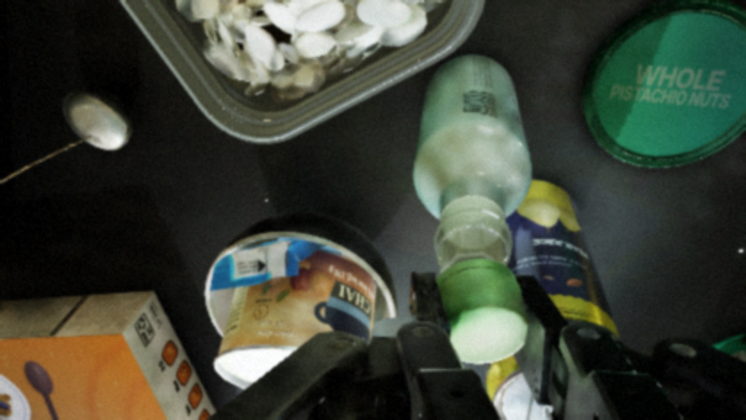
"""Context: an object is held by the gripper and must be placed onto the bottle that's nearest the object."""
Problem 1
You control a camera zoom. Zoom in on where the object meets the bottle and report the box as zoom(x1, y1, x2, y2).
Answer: zoom(400, 200, 550, 350)
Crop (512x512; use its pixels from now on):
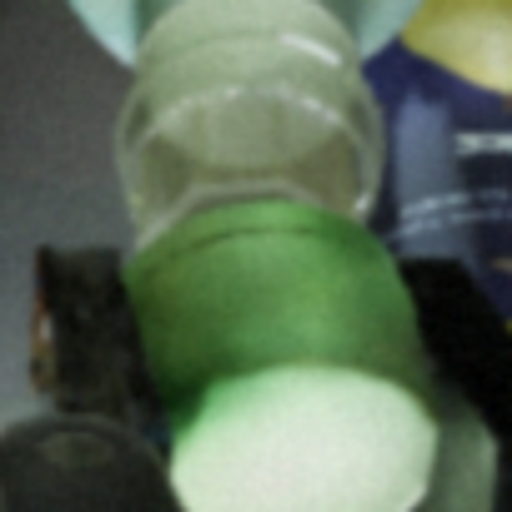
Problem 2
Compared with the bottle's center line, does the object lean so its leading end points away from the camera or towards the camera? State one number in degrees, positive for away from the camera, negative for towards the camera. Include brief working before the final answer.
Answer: Leading end at (254, 306)
10 mm back along its center line: (272, 392)
If it were straight, that would be at (255, 384)
The difference has a component of 9.4 px away from the camera
At about 9.08 px/mm, that's 9.4 / 9.08 = 1.0 mm
Its back end leans asin(1.0 / 10) = 6° that way, so its leading end points towards the camera
=> -6
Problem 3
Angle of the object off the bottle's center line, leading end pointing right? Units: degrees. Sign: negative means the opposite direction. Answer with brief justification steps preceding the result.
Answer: Leading end at (254, 306)
10 mm back along its center line: (272, 392)
If it were straight, that would be at (255, 384)
The difference has a component of 16.7 px right
At about 12.39 px/mm, that's 16.7 / 12.39 = 1.3 mm
Its back end leans asin(1.3 / 10) = 7° that way, so its leading end points left
=> -7
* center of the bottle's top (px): (250, 268)
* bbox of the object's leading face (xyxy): [109, 199, 398, 403]
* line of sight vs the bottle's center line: 39°
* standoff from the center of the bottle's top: 5.2 mm
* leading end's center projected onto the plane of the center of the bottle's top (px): (253, 268)
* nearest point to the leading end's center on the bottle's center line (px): (251, 305)
